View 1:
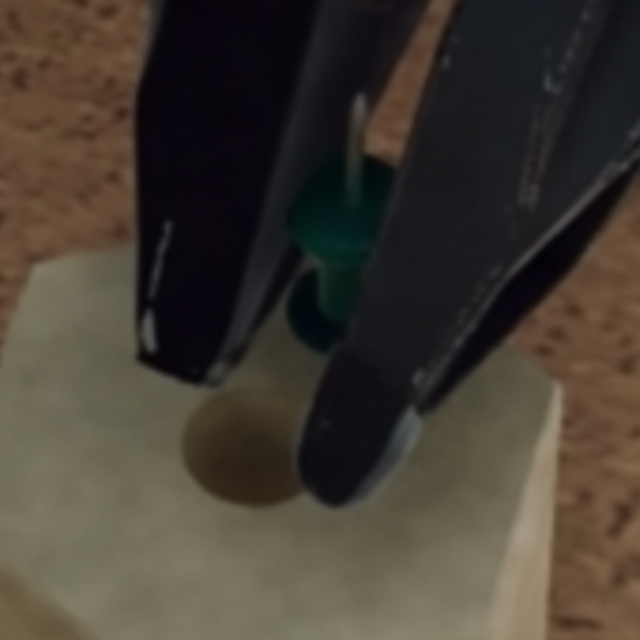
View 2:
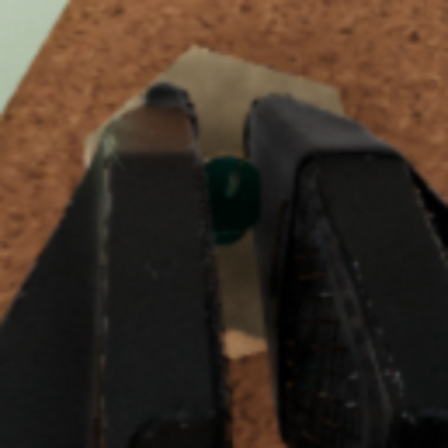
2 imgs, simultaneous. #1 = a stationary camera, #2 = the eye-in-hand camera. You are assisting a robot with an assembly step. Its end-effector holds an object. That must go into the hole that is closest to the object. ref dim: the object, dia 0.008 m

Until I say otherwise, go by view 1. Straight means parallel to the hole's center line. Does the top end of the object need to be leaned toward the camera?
No

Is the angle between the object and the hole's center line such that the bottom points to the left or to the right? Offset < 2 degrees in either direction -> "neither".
neither

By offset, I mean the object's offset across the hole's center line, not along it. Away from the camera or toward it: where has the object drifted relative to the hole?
Away from it
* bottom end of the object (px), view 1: (342, 321)
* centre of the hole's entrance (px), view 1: (255, 446)
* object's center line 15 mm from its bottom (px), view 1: (353, 180)
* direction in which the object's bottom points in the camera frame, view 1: [-0.11, 0.52, 0.85]
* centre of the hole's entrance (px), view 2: (232, 185)
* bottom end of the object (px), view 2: (218, 217)
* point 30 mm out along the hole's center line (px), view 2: (275, 115)
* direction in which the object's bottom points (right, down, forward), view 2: [0.02, 0.41, 0.91]
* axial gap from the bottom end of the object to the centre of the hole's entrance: 8.2 mm
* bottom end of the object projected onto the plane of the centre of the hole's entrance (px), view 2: (210, 229)
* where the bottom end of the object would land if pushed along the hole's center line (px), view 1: (339, 398)

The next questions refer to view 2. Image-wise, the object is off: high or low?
Low

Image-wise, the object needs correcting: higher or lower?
Higher
